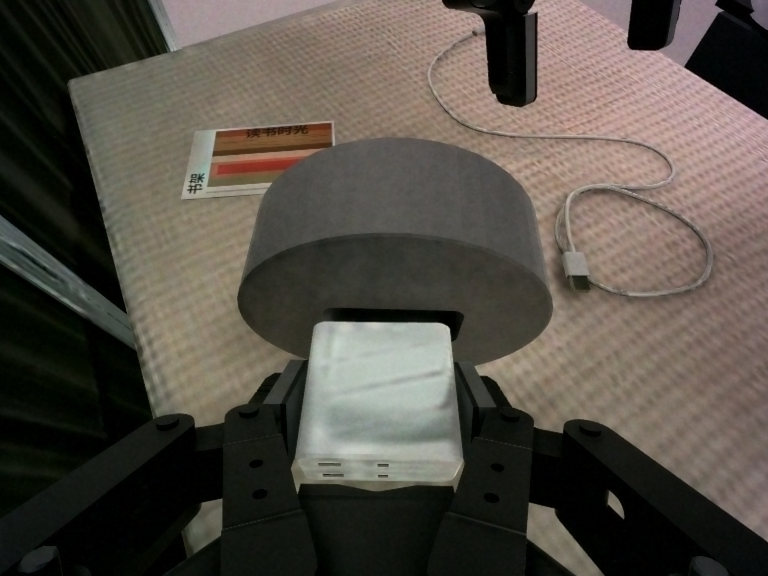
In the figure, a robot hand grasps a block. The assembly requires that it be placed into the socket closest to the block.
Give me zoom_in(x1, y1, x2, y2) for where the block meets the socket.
zoom_in(250, 240, 530, 520)
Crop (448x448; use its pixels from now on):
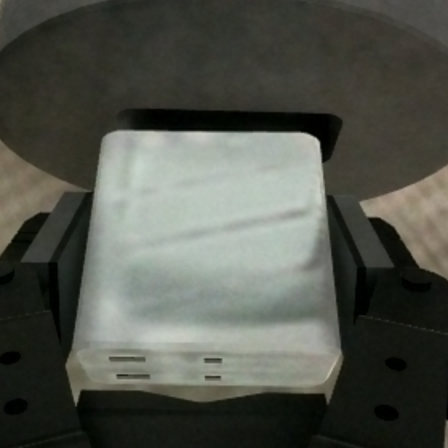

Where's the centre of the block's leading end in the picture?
x=210, y=159

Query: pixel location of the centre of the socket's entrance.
x=228, y=138

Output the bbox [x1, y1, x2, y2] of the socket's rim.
[113, 107, 346, 165]

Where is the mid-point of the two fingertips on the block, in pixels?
x=209, y=239

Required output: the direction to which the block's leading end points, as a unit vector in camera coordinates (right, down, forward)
[0.01, -0.78, 0.63]

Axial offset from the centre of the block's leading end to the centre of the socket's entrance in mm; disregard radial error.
9 mm

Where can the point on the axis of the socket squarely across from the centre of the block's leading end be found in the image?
x=227, y=171

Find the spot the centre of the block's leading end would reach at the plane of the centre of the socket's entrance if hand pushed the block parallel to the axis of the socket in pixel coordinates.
x=212, y=125

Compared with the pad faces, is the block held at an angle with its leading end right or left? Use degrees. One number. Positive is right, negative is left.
0

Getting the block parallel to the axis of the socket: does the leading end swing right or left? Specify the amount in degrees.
right, 1°

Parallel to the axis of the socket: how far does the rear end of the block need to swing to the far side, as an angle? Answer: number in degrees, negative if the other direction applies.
9

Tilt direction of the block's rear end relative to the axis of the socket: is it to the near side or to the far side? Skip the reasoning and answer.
near side

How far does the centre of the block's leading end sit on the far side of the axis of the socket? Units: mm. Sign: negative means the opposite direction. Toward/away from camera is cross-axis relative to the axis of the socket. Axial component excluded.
-8

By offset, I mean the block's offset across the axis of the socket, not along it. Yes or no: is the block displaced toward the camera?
Yes

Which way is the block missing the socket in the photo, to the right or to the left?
It's missing it to the left.

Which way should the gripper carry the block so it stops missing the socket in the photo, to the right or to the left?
It should carry it to the right.
